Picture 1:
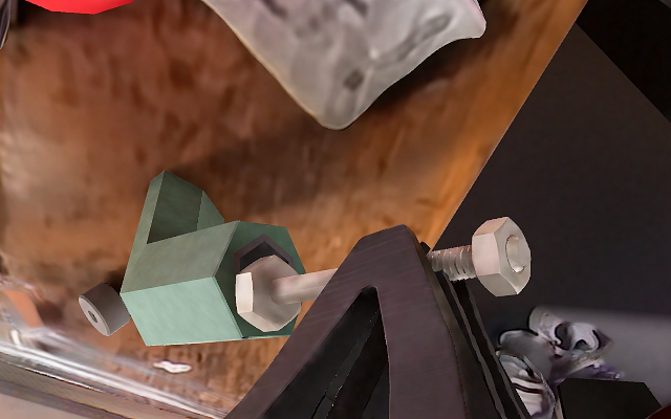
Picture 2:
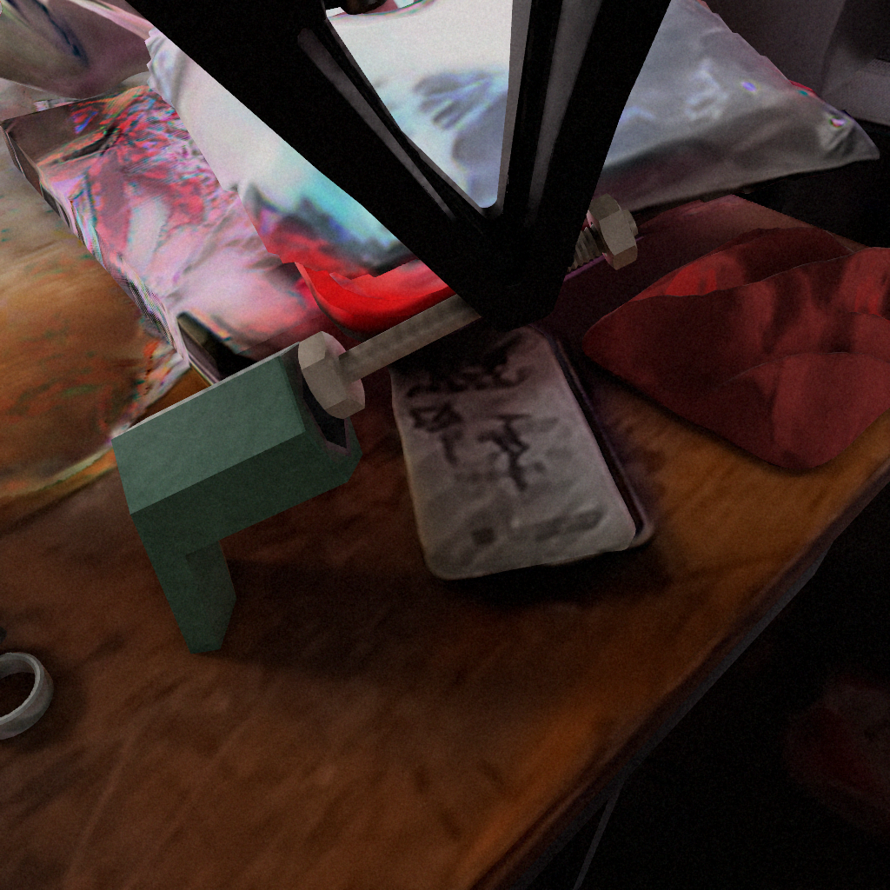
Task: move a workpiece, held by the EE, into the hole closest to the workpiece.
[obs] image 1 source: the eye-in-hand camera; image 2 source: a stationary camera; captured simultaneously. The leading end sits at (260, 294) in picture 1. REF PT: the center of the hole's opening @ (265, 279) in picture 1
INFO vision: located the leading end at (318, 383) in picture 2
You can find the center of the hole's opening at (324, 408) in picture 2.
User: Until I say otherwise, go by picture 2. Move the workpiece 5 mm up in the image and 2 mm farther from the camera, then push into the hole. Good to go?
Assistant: Not yet. That move goes the wrong way. Shift the workpiece 5 mm down in the image and 2 mm farther from the camera. Then push it straight in.
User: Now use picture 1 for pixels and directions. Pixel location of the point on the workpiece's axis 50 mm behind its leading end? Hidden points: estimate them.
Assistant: (443, 265)
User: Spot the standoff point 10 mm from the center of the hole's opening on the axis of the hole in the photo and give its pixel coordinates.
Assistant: (295, 274)
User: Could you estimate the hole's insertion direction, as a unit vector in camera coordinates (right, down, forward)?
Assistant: [-0.75, 0.18, 0.63]
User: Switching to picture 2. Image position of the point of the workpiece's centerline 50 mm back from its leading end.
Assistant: (553, 262)
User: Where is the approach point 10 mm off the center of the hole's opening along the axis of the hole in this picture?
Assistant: (368, 387)
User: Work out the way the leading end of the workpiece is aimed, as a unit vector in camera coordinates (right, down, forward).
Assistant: [-0.89, 0.43, 0.18]
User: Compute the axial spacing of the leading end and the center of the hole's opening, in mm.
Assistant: 2 mm
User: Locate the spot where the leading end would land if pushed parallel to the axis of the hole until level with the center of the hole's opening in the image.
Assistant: (309, 387)
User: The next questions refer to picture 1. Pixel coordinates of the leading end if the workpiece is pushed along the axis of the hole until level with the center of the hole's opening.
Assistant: (254, 295)
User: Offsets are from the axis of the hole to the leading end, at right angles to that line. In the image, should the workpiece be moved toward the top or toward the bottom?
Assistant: Top
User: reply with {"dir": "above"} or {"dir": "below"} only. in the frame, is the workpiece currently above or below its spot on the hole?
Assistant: {"dir": "below"}
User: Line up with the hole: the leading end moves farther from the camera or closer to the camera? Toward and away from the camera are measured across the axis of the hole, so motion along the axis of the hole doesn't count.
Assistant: Farther
